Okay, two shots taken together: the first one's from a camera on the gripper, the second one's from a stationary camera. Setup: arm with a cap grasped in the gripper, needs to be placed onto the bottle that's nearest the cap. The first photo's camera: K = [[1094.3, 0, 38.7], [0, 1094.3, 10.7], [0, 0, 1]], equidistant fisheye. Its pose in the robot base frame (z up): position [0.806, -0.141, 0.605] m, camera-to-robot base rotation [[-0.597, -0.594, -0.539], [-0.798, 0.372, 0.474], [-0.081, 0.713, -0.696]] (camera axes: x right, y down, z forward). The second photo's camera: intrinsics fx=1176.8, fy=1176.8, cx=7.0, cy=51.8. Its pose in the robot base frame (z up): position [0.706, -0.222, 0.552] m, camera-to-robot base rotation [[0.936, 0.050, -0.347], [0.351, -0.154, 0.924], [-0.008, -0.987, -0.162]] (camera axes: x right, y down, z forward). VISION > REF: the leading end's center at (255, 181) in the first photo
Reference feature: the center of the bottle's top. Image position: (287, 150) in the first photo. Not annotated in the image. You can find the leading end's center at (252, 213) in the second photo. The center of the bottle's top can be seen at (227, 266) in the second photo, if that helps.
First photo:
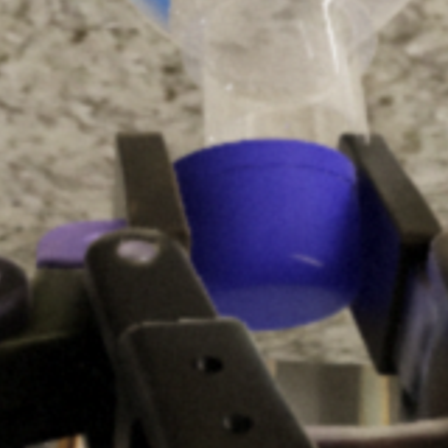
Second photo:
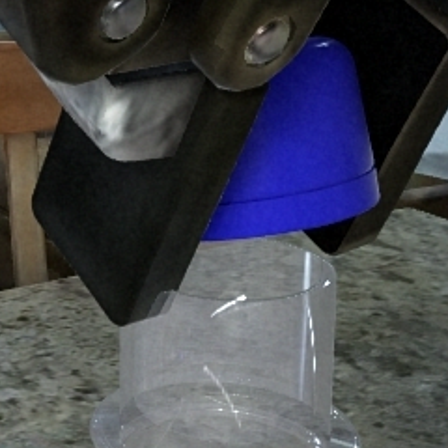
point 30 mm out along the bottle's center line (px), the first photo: (299, 325)
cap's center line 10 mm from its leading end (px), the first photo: (259, 244)
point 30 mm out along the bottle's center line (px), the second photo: (233, 16)
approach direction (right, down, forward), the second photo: [0.01, 0.99, 0.16]
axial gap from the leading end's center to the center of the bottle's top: 5 mm
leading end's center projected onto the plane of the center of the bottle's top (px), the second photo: (251, 255)
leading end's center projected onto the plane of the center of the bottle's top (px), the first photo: (254, 152)

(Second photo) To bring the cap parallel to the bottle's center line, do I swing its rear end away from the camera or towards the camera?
towards

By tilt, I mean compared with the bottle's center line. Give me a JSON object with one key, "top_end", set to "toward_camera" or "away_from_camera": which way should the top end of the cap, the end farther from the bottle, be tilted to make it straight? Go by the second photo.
{"top_end": "toward_camera"}

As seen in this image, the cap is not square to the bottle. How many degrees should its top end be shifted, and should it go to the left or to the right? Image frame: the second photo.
10 degrees, to the right

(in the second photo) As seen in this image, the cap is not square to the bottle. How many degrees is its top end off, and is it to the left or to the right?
10 degrees, to the left

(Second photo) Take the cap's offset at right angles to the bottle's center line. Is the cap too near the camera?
No

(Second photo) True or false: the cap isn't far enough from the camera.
False
